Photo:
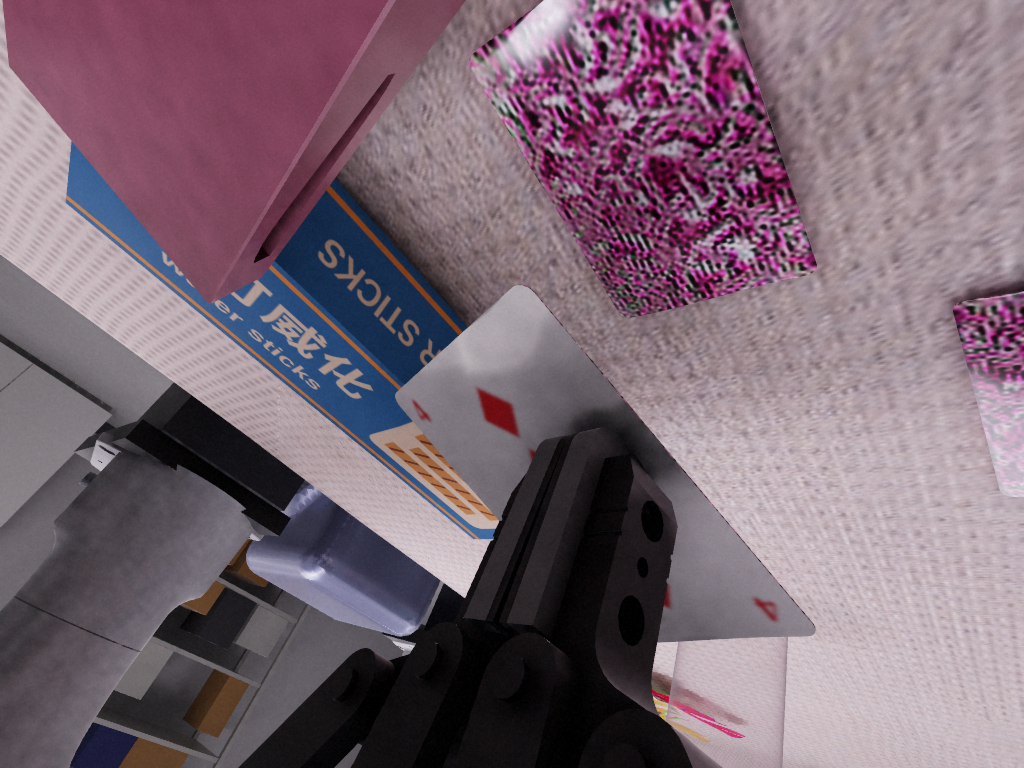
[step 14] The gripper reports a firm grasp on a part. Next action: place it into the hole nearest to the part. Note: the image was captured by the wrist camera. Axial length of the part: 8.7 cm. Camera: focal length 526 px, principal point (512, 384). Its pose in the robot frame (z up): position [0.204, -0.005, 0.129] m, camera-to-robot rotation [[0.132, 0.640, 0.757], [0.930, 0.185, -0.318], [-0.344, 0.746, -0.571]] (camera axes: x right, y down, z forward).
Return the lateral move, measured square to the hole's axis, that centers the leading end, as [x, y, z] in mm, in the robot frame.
[-3.6, 1.6, 6.4]
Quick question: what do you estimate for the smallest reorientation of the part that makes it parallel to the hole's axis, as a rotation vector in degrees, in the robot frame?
[1, 2, -8]
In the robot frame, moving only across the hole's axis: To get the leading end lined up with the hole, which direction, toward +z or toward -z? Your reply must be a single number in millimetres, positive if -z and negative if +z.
-6
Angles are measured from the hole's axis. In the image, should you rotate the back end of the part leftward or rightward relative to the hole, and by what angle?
Leftward, 5°
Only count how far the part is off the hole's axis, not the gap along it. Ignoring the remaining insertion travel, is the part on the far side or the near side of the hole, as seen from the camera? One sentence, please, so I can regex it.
It is on the far side.
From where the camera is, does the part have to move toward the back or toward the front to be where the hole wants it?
front
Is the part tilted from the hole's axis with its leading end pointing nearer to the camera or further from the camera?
Further
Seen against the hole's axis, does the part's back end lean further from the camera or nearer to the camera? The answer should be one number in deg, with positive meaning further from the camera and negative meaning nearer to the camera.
-7
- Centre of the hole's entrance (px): (306, 190)
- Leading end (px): (444, 348)
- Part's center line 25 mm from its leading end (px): (521, 437)
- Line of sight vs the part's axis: 89 degrees
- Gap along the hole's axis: 38 mm
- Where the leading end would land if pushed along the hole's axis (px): (327, 189)
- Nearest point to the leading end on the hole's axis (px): (433, 361)
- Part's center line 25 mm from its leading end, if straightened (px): (511, 441)
